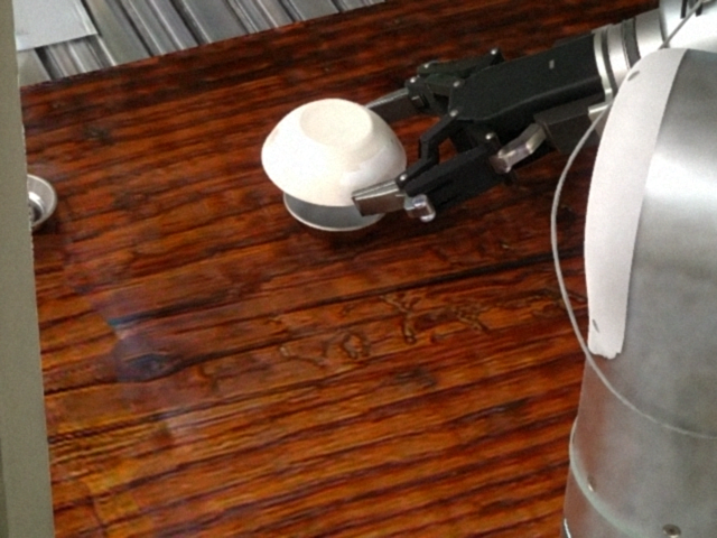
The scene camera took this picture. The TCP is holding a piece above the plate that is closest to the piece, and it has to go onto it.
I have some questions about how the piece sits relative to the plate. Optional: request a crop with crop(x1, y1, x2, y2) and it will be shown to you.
crop(230, 90, 430, 290)
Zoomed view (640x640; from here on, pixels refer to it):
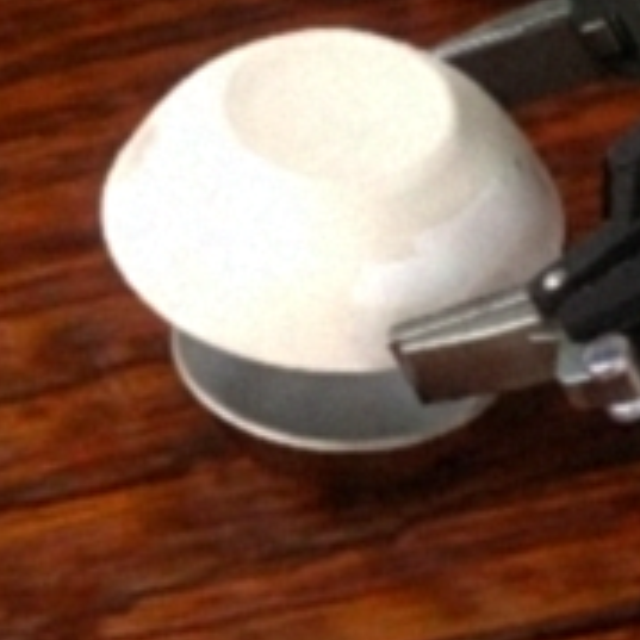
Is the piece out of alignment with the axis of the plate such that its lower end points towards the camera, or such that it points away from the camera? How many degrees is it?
Away, 3°
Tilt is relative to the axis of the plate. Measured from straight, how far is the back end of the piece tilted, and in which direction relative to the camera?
3°, toward the camera
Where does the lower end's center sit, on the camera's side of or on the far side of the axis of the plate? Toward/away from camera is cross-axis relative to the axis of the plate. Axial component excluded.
Camera's side
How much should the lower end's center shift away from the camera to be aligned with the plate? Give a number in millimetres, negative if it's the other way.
4.2
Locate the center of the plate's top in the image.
[344, 336]
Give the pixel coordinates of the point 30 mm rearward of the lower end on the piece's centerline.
[335, 113]
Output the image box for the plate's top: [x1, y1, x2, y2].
[170, 228, 518, 447]
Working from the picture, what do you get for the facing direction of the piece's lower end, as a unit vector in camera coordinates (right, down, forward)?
[-0.03, 0.72, 0.69]
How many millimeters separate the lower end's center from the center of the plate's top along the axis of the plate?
35.9 mm
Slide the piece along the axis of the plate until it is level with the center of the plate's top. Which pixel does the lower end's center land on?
[329, 347]
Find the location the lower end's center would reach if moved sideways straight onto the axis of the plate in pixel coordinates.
[348, 208]
